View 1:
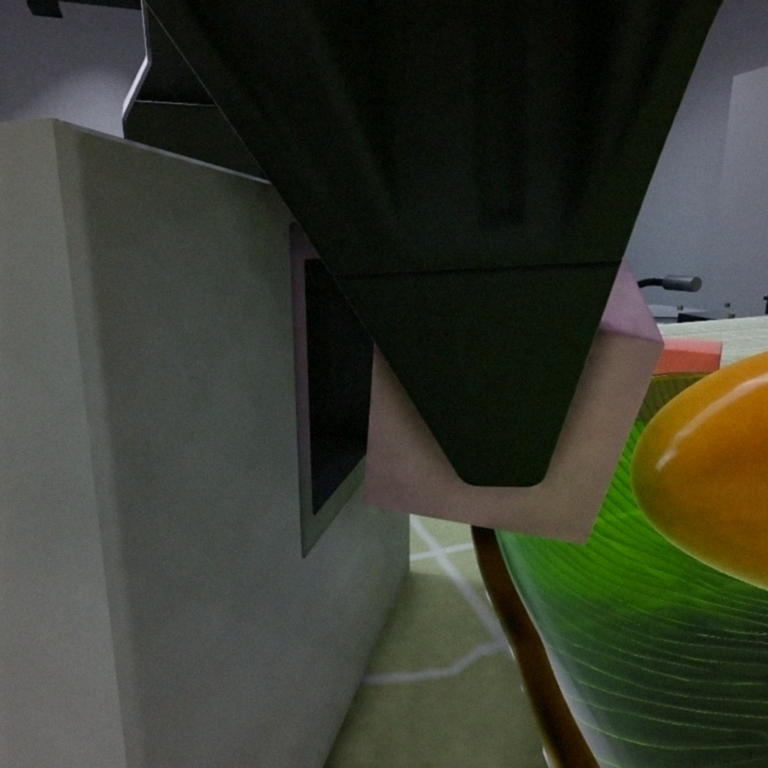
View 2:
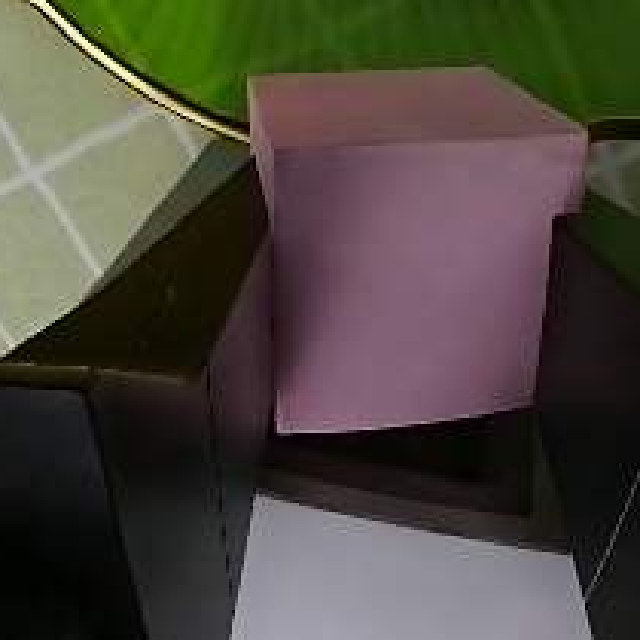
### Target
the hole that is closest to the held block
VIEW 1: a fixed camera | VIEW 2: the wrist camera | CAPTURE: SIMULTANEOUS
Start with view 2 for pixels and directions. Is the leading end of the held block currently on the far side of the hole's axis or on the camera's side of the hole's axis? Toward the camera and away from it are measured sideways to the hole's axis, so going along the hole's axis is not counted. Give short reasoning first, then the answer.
View 2: leading end at (391,350), hole at (385,370)
View 1: leading end at (384,353), hole at (349,370)
Let g be the gap along the axis, d the offset away from view 2's camera, and s the offset to the right in view 2
s ≈ 0.3 mm
In view 2 it looks 2.7 mm out along the axis: 0.76 g + 0.65 d = 2.7
In view 1 it looks -2.9 mm across the axis (down is positive): 0.97 d + 0.23 s = -2.9
Solving: g = 6.2 mm, d = -3.1 mm
=> camera's side
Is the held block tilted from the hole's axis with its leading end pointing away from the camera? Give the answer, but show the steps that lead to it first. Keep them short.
If it were straight, the held block would be seen about 51° from end-on
It's seen about 59° from end-on
Its back end leans 59 - 51 = 8° away from the camera, so its leading end points towards the camera
=> no
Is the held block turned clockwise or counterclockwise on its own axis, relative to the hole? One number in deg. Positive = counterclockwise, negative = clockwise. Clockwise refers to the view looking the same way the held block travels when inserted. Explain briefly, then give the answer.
Across its leading end, its midline runs from (264,360) to (510,338)
Matched to the hole, that would run from (269,338) to (517,360)
So it's rolled about 20° counterclockwise
=> 20
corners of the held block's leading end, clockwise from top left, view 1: (409,216), (392,388), (357,505), (372,295)
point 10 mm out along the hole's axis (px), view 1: (409,373)
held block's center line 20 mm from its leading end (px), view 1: (511,373)
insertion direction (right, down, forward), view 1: [-0.96, -0.05, 0.26]
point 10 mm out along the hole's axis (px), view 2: (395,314)
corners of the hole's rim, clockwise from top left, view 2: (294,277), (511,318), (499,488), (224,430)
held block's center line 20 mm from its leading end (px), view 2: (395,209)
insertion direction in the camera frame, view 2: [-0.06, 0.91, 0.42]
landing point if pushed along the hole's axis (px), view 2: (384,385)
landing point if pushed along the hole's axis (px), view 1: (348,352)
